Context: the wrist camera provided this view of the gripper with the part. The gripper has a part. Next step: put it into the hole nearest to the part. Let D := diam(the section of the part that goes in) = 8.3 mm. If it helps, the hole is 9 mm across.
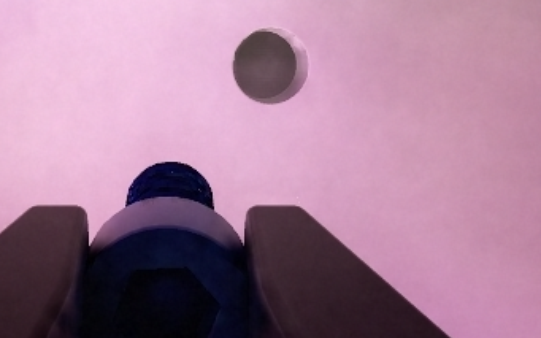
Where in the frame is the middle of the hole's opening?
[270, 65]

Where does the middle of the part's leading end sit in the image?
[170, 201]

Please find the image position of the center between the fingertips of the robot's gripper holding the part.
[150, 267]

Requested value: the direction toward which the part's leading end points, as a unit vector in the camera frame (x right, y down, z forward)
[-0.04, -0.22, 0.97]

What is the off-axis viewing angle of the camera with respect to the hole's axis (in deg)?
4

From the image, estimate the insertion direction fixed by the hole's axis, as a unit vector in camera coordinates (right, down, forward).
[-0.05, -0.08, 1.00]

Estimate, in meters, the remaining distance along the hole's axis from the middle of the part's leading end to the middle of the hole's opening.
Can't tell exactly from nearly end-on: probably 0.0230 to 0.0380 m. A side view would settle it.

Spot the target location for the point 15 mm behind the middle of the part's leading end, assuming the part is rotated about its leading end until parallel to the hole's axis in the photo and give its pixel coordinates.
[167, 225]

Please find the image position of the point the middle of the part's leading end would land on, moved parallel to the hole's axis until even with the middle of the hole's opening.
[173, 170]

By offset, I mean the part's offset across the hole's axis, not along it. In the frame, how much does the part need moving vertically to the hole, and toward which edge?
12.7 mm, toward the top edge

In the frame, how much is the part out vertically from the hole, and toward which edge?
12.7 mm, toward the bottom edge

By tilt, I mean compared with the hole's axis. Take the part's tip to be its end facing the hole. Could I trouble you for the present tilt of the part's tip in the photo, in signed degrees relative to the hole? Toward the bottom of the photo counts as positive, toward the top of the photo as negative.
-8°

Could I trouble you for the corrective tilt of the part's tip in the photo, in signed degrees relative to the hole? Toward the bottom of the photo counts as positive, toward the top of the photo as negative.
+8°
